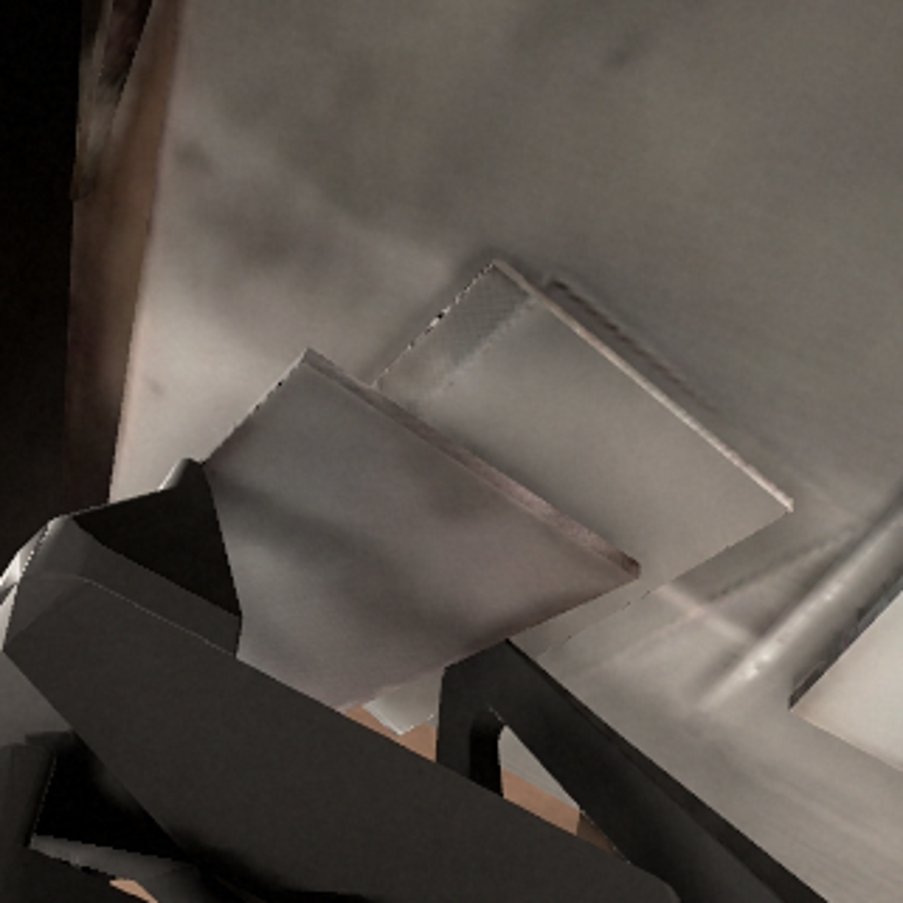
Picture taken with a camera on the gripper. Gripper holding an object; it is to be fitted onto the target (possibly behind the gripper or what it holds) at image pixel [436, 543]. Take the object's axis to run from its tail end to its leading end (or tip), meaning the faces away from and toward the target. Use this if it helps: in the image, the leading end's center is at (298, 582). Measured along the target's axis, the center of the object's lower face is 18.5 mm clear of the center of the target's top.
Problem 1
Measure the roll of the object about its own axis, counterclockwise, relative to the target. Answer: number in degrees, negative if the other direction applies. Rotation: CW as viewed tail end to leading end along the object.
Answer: -2

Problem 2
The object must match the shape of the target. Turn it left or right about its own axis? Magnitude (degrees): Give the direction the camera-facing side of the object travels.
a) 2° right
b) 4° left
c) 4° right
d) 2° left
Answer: d

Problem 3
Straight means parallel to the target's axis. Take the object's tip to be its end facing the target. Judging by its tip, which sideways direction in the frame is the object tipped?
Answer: Left

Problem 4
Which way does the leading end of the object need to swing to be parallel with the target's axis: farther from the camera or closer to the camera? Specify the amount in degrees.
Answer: 8° farther

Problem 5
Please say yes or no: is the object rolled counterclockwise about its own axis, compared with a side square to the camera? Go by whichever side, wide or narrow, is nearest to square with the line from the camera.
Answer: No

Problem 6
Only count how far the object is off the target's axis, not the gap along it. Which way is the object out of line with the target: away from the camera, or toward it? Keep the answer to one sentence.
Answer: It is out of line away from the camera.

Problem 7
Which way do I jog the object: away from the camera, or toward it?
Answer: toward
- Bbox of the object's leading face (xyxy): [70, 346, 640, 727]
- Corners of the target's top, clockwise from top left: (492, 260), (796, 512), (398, 738), (197, 563)
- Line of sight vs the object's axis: 62°
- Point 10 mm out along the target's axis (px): (419, 581)
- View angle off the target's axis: 48°
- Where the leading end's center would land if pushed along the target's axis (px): (338, 516)
